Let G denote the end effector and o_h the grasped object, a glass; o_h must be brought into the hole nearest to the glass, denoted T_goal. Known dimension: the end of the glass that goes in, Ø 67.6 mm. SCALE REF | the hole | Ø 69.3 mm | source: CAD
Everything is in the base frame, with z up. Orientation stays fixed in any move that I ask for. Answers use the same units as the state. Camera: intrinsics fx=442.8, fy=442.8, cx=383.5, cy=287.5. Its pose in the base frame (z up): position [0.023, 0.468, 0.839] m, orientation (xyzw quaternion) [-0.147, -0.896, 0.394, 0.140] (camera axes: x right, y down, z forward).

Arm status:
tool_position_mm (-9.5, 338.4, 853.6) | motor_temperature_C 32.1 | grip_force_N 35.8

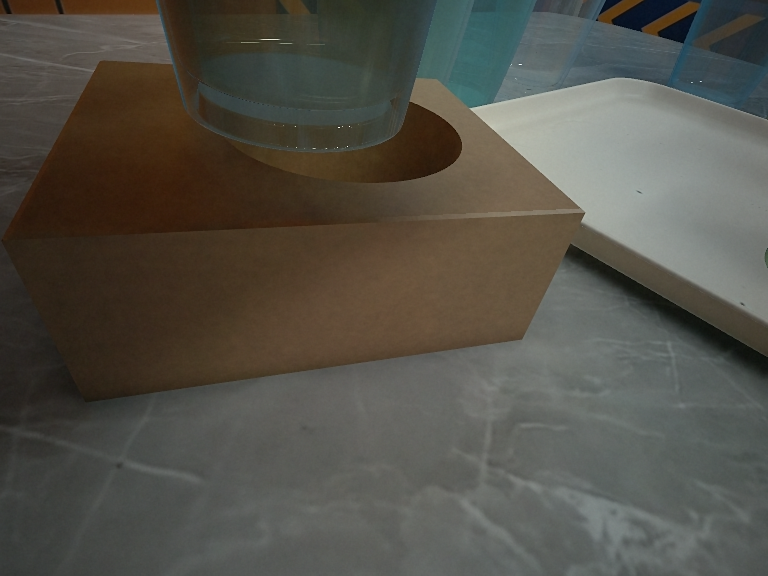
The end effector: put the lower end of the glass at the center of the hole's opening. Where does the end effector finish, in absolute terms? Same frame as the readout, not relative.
(-21.9, 342.8, 851.2)

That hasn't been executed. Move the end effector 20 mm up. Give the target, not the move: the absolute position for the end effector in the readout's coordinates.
(-9.5, 338.4, 873.6)
